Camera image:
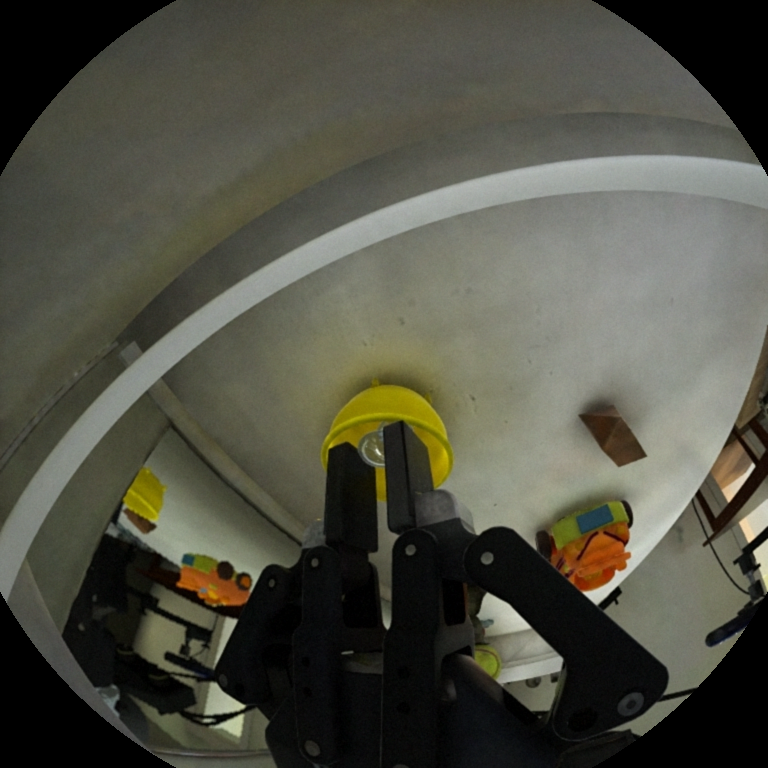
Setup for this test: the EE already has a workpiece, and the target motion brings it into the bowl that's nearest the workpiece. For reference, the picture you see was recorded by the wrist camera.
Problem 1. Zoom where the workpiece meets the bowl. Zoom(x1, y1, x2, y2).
zoom(240, 290, 510, 560)
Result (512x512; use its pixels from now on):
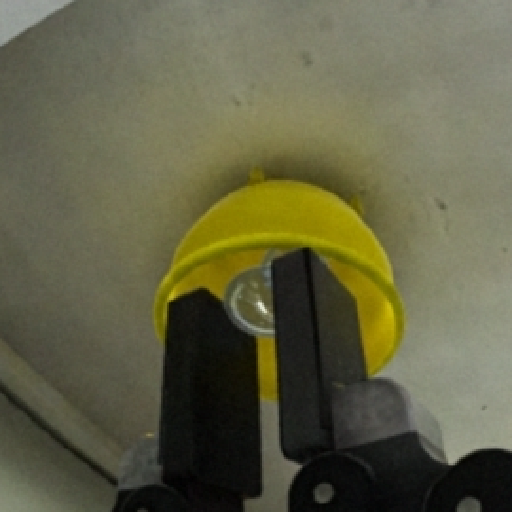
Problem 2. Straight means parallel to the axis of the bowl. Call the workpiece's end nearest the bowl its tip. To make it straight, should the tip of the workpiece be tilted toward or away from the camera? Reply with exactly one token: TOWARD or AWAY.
AWAY
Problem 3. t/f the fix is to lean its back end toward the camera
true
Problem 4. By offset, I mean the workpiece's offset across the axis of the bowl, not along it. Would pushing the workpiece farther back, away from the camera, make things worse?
No
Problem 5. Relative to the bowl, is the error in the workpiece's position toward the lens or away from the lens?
Toward the lens
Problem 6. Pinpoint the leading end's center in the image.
[272, 288]
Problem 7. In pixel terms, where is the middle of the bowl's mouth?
[278, 335]
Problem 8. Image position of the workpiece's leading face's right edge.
[319, 288]
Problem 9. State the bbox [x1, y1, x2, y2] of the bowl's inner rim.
[163, 251, 395, 397]
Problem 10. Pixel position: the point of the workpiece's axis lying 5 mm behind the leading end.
[273, 308]
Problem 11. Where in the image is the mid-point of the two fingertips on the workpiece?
[263, 295]
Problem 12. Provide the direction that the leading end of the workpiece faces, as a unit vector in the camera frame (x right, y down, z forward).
[-0.02, -0.67, 0.74]
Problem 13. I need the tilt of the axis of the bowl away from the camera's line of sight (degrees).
51.6
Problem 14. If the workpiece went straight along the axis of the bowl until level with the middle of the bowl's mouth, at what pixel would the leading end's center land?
[273, 276]
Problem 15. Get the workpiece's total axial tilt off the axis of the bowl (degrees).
7.7
